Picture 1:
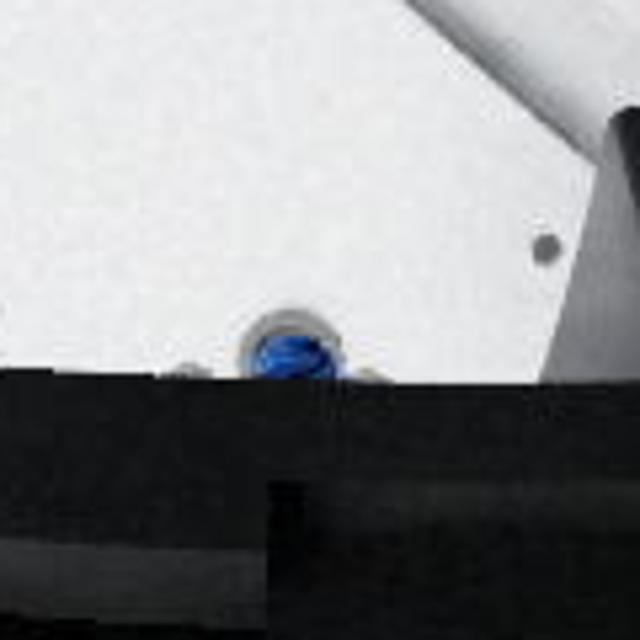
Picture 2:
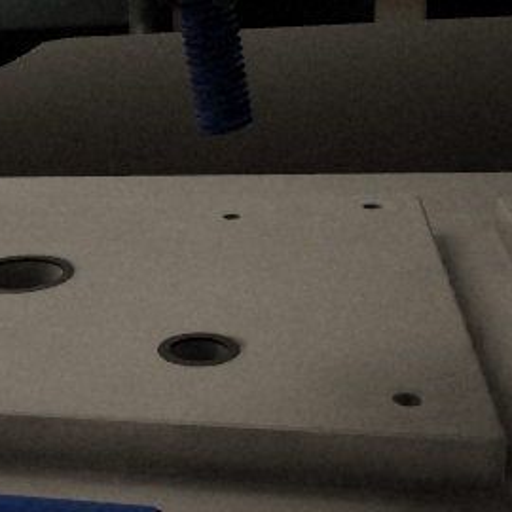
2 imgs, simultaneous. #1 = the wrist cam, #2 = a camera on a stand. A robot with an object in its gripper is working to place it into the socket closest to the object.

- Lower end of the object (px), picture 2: (225, 127)
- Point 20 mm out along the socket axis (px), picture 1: (286, 394)
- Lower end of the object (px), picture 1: (295, 372)
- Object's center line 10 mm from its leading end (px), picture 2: (214, 58)
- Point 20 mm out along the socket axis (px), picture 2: (194, 224)

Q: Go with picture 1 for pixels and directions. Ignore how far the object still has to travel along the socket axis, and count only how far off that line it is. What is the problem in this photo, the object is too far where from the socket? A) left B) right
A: B

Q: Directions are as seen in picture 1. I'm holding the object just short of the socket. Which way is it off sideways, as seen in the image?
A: Right.
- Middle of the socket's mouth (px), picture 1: (290, 361)
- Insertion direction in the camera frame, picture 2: [0.08, 0.95, 0.30]
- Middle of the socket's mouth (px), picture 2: (198, 348)
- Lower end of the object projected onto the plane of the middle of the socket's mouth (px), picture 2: (229, 343)

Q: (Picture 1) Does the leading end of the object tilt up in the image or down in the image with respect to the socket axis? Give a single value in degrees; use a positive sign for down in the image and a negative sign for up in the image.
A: -7
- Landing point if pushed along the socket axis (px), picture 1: (301, 319)
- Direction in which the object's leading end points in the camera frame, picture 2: [0.21, 0.93, 0.31]

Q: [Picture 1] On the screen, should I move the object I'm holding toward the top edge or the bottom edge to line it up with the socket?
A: bottom

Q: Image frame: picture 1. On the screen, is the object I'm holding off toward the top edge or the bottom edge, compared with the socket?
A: top
